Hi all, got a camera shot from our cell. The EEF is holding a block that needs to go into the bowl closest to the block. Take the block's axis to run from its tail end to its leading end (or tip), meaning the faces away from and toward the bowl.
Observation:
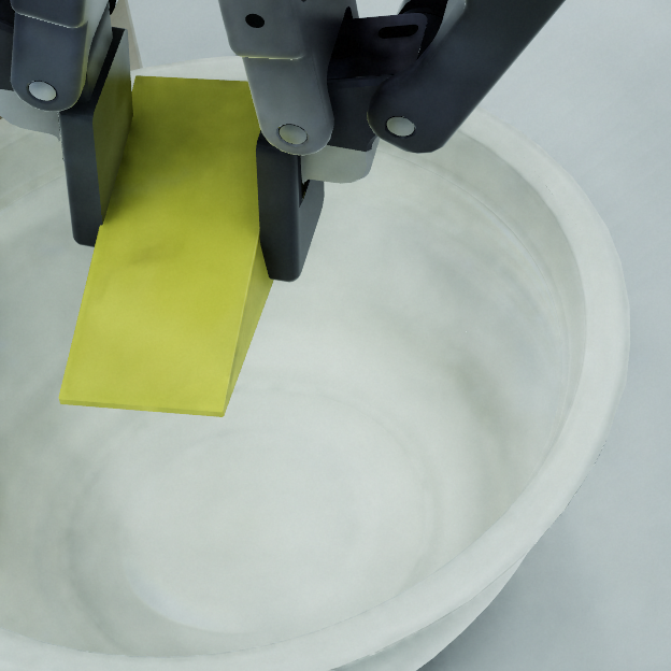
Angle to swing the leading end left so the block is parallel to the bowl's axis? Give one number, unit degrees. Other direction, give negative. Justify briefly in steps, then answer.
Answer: Leading end at [188, 294]
20 mm back along its center line: [171, 208]
If it were straight, that would be at [170, 215]
The difference has a component of 2.5 px right
At about 5.79 px/mm, that's 2.5 / 5.79 = 0.4 mm
Its tail end leans asin(0.4 / 20) = 1° that way, so its leading end points left
Answer: -1
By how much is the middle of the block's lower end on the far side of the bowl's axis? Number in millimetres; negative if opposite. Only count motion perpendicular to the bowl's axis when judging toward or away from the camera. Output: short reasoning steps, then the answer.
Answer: Leading end at [188, 294], bowl at [206, 339]
Gap along the axis ≈ 12.9 mm
Pushed straight in, it lands at [199, 342]
Its miss has a component of 1.4 px towards the camera
Scale that way ≈ 4.0 px/mm
Offset = 1.4 / 4.0 = 0.4 mm
Answer: -0.4
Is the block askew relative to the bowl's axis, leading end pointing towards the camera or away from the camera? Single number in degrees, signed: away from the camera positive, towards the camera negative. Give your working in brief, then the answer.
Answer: If it were straight, the block would be seen about 44° from end-on
It's seen about 50° from end-on
Its tail end leans 50 - 44 = 6° away from the camera, so its leading end points towards the camera
Answer: -6
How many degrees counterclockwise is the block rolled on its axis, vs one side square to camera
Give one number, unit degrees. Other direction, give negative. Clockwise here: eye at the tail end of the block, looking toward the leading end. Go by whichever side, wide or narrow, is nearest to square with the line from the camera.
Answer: -23
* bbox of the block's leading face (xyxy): [59, 183, 307, 417]
